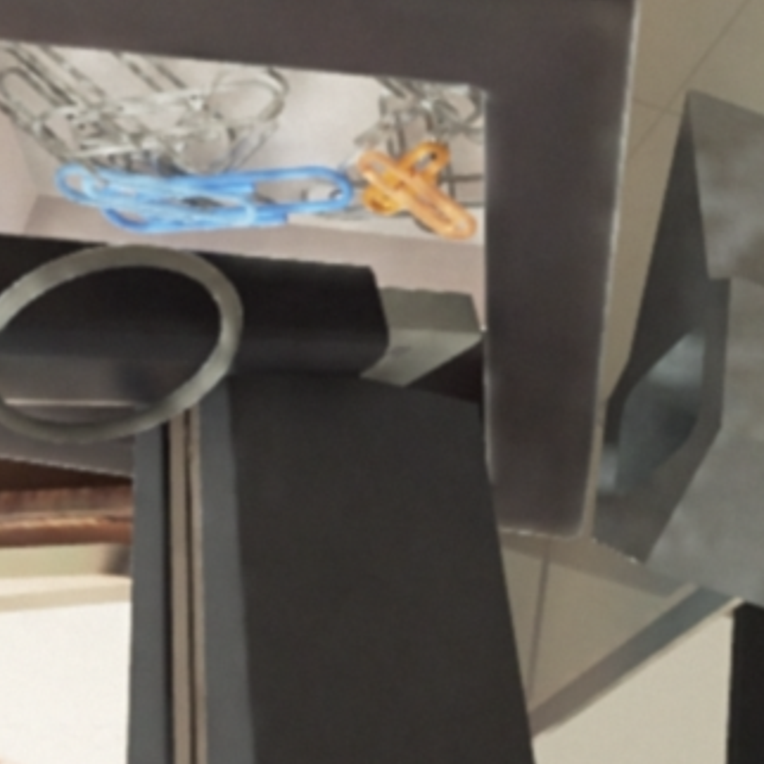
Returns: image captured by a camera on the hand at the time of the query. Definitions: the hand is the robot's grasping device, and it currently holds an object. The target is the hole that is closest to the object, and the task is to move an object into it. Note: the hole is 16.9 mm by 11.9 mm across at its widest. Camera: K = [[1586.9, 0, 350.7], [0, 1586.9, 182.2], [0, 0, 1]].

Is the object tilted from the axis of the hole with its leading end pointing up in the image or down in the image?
up

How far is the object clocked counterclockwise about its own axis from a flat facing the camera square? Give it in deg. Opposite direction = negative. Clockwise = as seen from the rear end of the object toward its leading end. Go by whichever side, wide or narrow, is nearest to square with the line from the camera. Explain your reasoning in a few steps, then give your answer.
Across its leading end, its midline runs from [426, 317] to [439, 365]
Square to the camera, that would run from [433, 315] to [431, 367]
So it's rolled about 25° counterclockwise
=> +25

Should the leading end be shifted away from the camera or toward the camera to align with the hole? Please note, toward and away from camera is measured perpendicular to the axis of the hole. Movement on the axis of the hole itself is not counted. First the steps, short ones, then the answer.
Leading end at [432, 341], hole at [658, 413]
Gap along the axis ≈ 22.4 mm
Pushed straight in, it lands at [667, 420]
Its miss has a component of 10.7 px toward the camera
Scale that way ≈ 4.01 px/mm
Offset = 10.7 / 4.01 = 2.7 mm
=> away

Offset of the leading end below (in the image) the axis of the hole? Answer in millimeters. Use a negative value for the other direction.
+0.4

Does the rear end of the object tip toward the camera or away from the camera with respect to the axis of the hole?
toward

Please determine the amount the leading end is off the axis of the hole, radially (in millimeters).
2.7 mm
